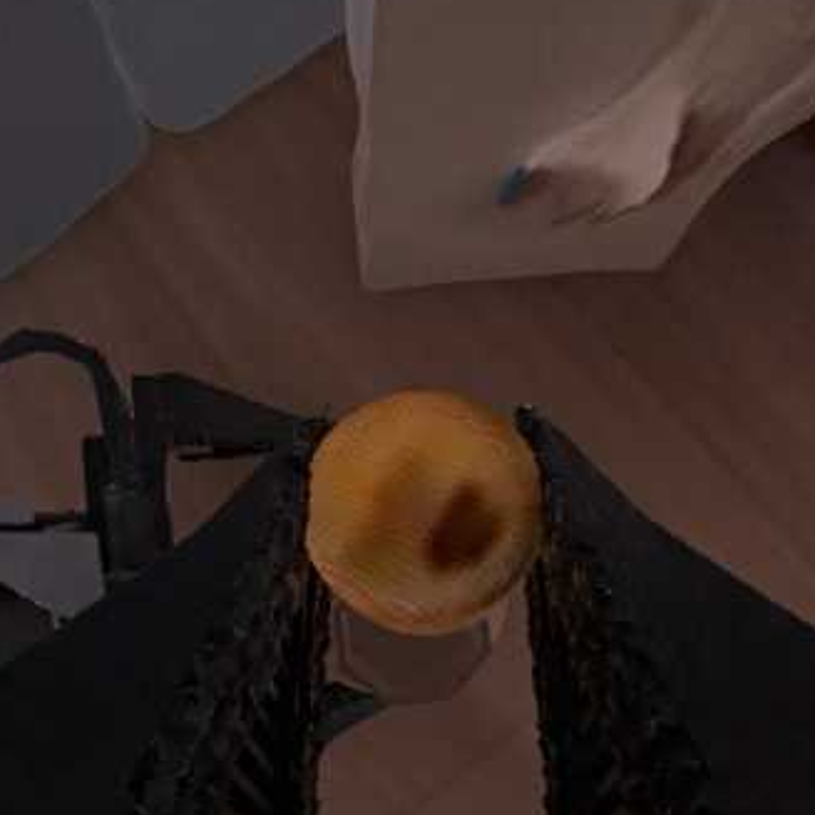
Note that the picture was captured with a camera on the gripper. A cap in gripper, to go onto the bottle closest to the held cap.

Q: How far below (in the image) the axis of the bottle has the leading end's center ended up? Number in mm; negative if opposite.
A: -17.2
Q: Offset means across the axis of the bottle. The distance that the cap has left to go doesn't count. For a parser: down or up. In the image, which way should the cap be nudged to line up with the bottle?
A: down
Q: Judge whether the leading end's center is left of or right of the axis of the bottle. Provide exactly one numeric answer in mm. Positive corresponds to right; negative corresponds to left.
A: 1.6
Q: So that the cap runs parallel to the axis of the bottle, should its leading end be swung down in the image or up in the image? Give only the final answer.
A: up
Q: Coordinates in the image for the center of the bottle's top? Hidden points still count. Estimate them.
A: (412, 633)
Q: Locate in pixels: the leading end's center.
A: (426, 533)
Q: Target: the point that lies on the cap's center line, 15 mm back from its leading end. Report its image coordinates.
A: (423, 508)
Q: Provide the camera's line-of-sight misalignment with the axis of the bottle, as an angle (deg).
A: 11°
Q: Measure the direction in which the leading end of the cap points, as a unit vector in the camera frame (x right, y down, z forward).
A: [0.04, 0.62, 0.79]
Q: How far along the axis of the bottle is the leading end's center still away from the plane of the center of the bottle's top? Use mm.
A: Hard to tell from nearly end-on: about 4 to 16 mm. A side view would settle it.
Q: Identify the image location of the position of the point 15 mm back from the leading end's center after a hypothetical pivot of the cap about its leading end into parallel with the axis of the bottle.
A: (436, 536)
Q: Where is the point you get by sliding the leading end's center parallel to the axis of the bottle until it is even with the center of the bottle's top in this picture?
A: (422, 532)
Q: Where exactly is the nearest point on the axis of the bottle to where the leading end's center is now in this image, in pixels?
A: (416, 641)
